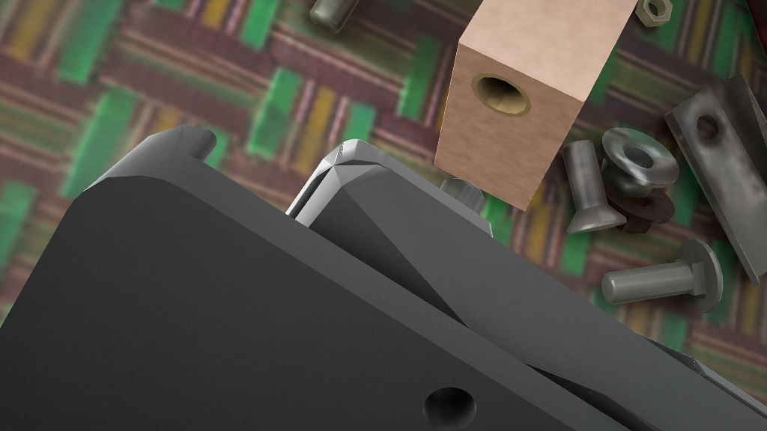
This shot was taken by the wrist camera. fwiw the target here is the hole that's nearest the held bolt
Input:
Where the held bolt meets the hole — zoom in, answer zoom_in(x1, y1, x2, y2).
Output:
zoom_in(440, 0, 660, 220)
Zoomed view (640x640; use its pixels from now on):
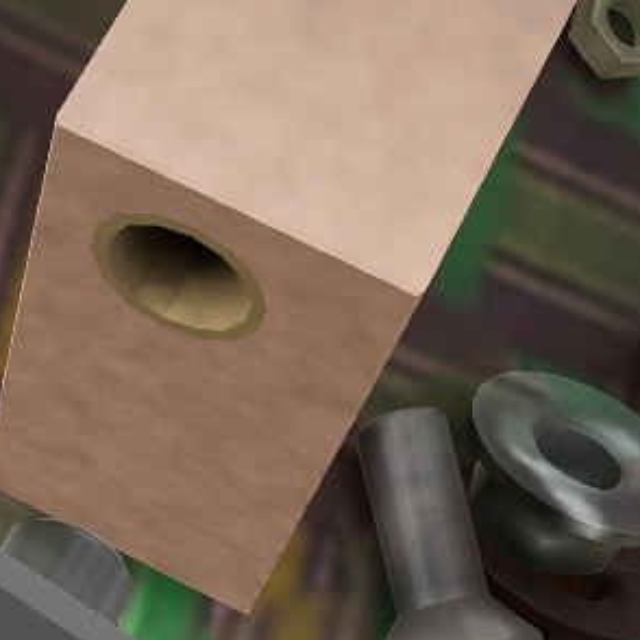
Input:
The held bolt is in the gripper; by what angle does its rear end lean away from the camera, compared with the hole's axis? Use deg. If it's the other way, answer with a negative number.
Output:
0.5
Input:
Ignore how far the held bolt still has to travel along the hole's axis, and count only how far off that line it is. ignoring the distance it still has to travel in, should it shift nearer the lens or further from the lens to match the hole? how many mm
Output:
further from the lens, 7 mm
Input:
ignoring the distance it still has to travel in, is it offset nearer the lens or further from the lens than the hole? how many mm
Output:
nearer the lens, 7 mm
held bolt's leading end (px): (78, 549)
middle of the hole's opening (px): (177, 278)
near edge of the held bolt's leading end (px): (93, 525)
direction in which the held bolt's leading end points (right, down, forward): [0.49, -0.81, 0.32]
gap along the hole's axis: 29 mm
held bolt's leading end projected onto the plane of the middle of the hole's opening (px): (242, 258)
